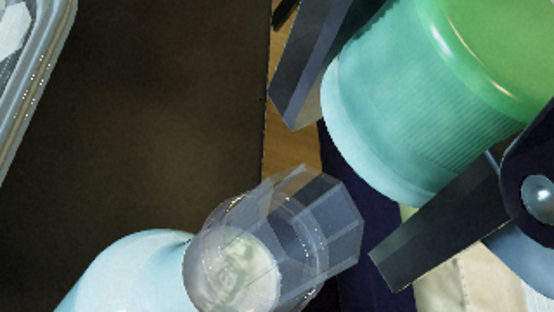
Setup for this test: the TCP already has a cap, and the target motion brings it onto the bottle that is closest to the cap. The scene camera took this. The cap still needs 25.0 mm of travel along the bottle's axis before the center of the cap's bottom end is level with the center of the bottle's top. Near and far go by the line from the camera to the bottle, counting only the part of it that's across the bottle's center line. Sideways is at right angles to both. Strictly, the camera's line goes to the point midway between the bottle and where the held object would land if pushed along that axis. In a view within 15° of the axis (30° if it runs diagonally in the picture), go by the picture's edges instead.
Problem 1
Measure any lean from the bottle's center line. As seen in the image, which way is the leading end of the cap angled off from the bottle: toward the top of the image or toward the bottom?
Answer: bottom

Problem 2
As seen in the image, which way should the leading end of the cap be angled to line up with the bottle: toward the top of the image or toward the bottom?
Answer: top

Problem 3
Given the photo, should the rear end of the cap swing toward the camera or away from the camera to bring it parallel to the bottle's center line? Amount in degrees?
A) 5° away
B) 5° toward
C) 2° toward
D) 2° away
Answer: B
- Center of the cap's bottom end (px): (399, 128)
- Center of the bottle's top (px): (313, 220)
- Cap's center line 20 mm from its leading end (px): (509, 26)
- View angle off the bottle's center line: 39°
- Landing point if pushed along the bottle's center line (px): (305, 200)
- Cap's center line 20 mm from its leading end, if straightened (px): (511, 42)
